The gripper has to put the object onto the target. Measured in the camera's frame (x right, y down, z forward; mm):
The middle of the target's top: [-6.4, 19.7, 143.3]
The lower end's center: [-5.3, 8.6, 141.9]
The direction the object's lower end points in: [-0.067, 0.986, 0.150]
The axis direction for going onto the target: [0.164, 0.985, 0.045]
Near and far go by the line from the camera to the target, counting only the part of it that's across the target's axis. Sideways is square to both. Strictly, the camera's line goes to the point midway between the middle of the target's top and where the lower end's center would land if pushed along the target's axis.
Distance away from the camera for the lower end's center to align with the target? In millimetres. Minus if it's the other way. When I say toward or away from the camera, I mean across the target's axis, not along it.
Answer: 1
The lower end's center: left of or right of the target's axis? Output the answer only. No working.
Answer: Right
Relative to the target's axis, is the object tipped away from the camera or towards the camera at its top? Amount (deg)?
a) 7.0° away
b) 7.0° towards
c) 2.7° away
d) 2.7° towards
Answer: b
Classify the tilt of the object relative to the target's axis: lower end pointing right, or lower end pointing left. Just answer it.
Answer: Left
